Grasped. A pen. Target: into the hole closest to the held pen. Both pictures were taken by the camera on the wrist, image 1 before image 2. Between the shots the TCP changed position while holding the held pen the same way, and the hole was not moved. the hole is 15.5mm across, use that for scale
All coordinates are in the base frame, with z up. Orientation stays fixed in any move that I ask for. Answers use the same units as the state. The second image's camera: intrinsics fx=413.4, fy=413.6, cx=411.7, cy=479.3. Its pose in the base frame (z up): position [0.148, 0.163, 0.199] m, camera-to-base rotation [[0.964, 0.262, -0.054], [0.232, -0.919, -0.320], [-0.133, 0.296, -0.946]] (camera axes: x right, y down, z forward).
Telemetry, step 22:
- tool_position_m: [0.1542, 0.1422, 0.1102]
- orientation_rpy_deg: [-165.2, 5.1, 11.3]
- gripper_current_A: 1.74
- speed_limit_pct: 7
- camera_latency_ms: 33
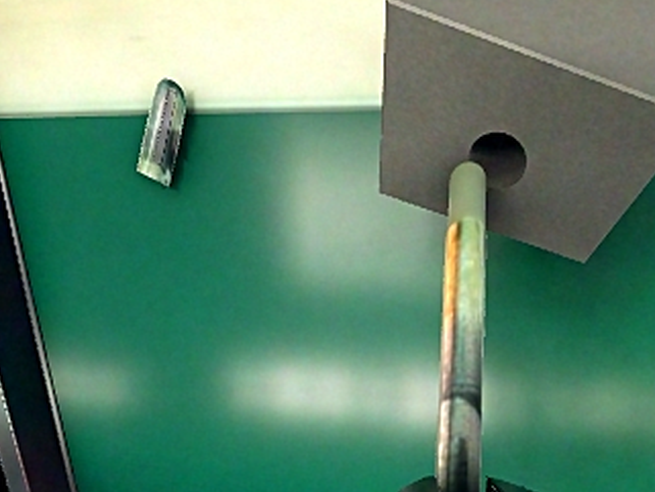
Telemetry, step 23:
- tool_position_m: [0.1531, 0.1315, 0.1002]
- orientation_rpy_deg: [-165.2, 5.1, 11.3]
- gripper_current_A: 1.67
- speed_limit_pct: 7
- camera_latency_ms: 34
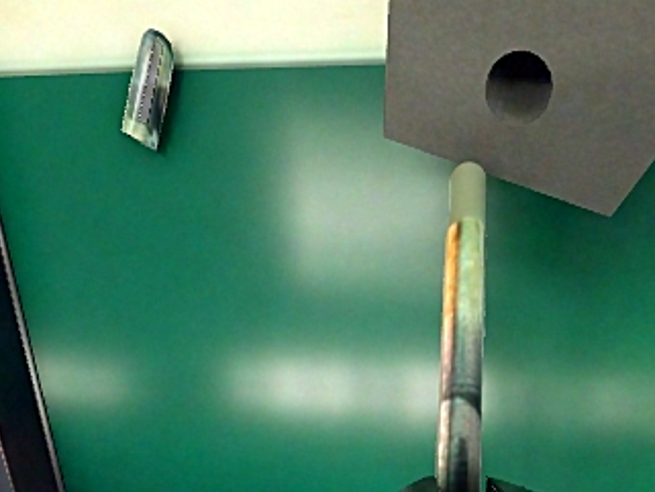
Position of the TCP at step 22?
[0.1542, 0.1422, 0.1102]
